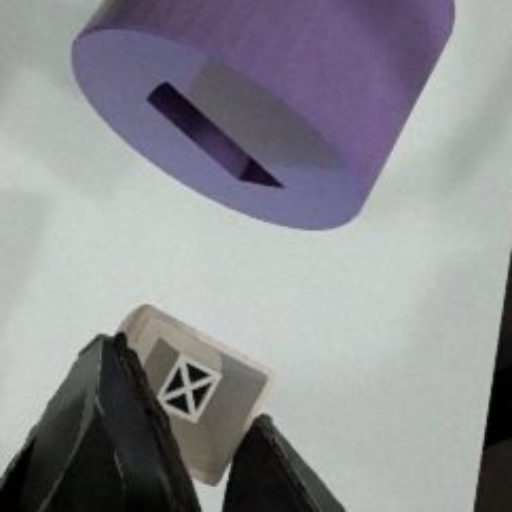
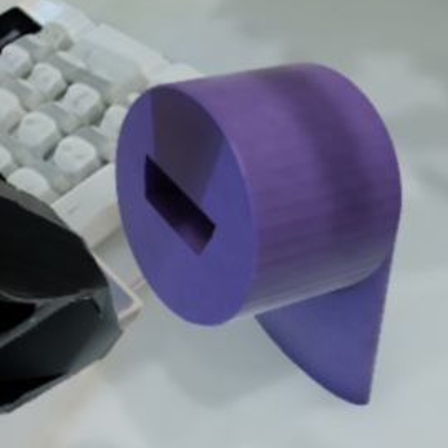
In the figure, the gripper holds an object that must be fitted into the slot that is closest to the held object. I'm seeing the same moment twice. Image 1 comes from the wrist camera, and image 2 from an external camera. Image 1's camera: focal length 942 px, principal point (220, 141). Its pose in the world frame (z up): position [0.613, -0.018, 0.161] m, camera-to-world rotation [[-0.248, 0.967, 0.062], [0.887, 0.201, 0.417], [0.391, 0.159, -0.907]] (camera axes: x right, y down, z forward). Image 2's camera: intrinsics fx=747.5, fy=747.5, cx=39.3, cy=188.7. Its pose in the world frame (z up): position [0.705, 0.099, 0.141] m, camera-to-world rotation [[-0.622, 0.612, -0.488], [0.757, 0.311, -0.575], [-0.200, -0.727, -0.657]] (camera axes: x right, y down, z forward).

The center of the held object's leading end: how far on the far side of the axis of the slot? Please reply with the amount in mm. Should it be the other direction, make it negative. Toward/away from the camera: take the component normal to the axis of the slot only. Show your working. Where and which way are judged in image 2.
Image 2: leading end at (102, 276), slot at (174, 207)
Image 1: leading end at (201, 331), slot at (210, 138)
Let g be the gap along the axis, d the offset away from image 2's camera, and s the offset downward in image 2
s ≈ 9.0 mm
In image 2 it looks 14.4 mm out along the axis: 0.86 g + 0.52 d - 0.02 s = 14.4
In image 1 it looks 12.9 mm across the axis (right is positive): -0.94 d + 0.33 s = 12.9
Solving: g = 23.3 mm, d = -10.6 mm
Answer: -10.6
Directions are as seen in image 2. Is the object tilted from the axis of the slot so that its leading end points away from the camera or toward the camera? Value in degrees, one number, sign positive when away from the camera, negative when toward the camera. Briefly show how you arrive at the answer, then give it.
Leading end at (102, 276)
10 mm back along its center line: (51, 305)
If it were straight, that would be at (47, 290)
The difference has a component of 1.1 px away from the camera
At about 2.15 px/mm, that's 1.1 / 2.15 = 0.5 mm
Its tail end leans asin(0.5 / 10) = 3° that way, so its leading end points toward the camera
Answer: -3
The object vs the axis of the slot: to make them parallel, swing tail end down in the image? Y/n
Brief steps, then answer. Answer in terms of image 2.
Leading end at (102, 276)
10 mm back along its center line: (51, 305)
If it were straight, that would be at (47, 290)
The difference has a component of 14.9 px down in the image
At about 6.21 px/mm, that's 14.9 / 6.21 = 2.4 mm
Its tail end leans asin(2.4 / 10) = 14° that way, so its leading end points up in the image
Answer: no
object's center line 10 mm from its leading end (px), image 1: (166, 396)
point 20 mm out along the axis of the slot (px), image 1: (139, 256)
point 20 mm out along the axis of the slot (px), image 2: (82, 228)
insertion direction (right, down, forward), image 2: [0.91, -0.19, 0.37]
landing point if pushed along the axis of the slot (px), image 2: (217, 246)
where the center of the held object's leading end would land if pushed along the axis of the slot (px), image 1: (277, 194)
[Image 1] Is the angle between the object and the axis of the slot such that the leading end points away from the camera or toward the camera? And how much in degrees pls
14° toward
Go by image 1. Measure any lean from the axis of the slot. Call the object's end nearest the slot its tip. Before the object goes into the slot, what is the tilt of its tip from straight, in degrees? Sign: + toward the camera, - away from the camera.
+14°
